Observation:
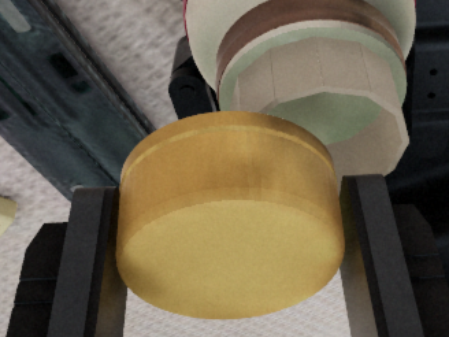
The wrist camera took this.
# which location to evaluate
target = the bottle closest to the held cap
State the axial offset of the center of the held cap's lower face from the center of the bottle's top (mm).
4.4 mm
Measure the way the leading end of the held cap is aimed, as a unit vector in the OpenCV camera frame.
[-0.09, -0.71, 0.70]
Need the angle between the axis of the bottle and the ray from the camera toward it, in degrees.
50.4°
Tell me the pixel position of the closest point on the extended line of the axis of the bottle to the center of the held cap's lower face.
(324, 166)
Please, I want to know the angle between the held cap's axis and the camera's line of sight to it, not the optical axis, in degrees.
52.3°
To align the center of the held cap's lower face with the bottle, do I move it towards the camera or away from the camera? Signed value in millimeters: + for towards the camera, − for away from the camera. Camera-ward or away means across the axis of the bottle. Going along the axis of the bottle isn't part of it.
+1.8
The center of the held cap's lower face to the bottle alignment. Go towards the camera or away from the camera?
Towards
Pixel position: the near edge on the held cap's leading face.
(216, 110)
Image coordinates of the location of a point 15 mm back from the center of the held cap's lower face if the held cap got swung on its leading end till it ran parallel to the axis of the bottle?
(232, 252)
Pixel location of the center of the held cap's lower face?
(229, 183)
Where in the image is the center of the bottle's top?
(321, 148)
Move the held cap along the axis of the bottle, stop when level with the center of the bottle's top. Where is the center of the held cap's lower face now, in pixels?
(229, 164)
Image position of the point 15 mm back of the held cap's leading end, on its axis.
(232, 252)
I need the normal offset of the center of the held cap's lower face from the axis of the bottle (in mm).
18.1 mm
